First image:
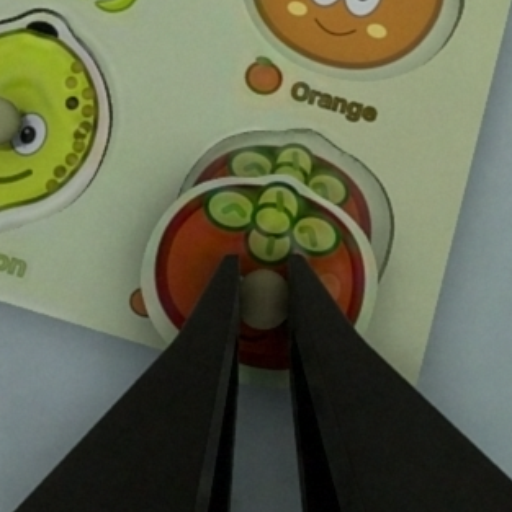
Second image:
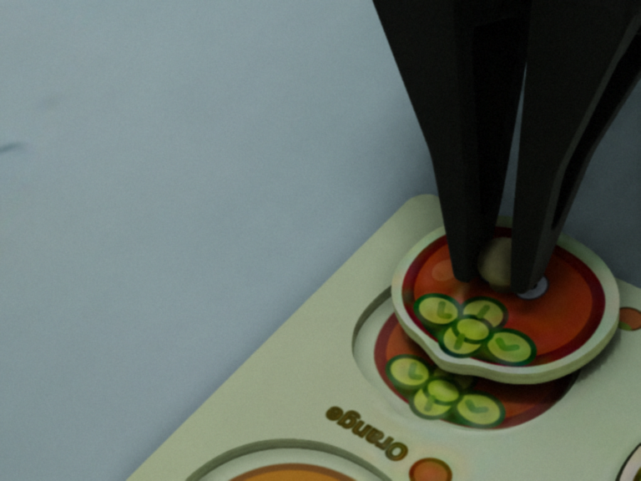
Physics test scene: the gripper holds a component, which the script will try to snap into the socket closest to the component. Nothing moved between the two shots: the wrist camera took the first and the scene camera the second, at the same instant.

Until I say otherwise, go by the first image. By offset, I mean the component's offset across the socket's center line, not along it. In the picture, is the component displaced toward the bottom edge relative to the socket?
Yes
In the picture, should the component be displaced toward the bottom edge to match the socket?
No
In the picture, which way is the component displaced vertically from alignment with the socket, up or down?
Down
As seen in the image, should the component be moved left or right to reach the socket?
Right
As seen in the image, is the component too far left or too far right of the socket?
Too far left
